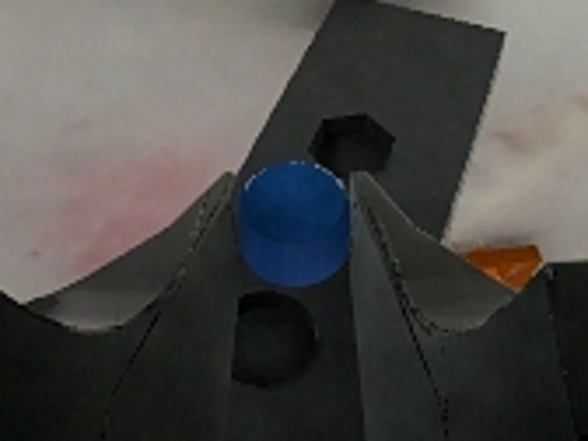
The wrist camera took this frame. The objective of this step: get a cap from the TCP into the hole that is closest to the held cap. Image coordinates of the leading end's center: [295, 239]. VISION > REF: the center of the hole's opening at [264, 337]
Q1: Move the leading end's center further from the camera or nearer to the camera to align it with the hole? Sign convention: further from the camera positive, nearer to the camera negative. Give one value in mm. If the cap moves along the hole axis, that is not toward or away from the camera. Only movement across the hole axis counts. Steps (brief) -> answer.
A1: Leading end at [295, 239], hole at [264, 337]
Gap along the axis ≈ 27.2 mm
Pushed straight in, it lands at [301, 305]
Its miss has a component of 26.8 px further from the camera
Scale that way ≈ 3.96 px/mm
Offset = 26.8 / 3.96 = 6.8 mm
Answer: -6.8

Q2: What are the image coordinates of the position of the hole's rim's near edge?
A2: [270, 386]

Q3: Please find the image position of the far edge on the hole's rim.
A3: [258, 291]

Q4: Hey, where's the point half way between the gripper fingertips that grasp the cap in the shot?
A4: [292, 164]

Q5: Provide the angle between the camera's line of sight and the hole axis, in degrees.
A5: 27

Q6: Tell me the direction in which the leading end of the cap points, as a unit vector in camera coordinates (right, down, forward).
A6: [-0.01, 0.66, 0.75]

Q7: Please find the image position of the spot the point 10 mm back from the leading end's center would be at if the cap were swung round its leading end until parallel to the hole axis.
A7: [293, 209]
